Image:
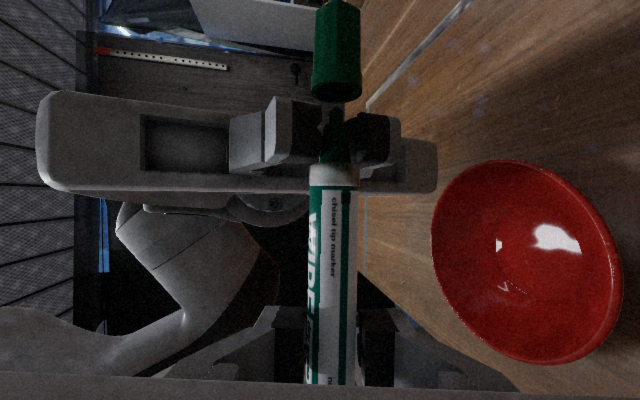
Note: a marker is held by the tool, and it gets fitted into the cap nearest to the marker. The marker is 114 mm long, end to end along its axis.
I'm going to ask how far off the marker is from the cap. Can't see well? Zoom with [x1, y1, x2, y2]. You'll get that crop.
[270, 20, 460, 210]
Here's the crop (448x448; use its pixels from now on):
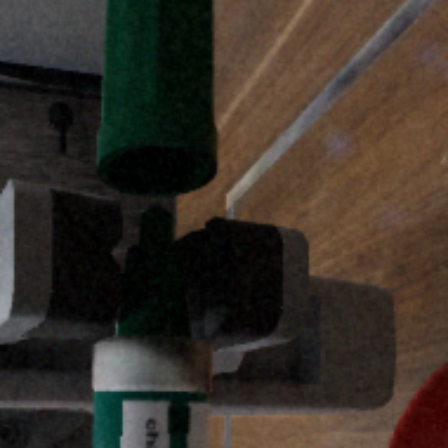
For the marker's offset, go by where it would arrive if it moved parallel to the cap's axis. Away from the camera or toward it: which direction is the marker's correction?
Away from the camera.
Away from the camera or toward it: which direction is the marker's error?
Toward the camera.
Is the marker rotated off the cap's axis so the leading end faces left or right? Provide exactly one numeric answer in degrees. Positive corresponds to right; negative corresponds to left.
1
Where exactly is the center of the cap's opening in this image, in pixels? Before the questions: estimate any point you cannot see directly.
(156, 172)
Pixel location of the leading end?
(156, 201)
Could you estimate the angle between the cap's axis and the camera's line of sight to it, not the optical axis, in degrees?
65
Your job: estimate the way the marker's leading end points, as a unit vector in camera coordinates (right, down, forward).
[0.02, -1.00, -0.02]
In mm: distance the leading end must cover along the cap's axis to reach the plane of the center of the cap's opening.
5.7 mm
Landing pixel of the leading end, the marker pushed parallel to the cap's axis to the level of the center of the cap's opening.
(156, 161)
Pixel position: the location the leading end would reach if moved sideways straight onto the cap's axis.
(156, 210)
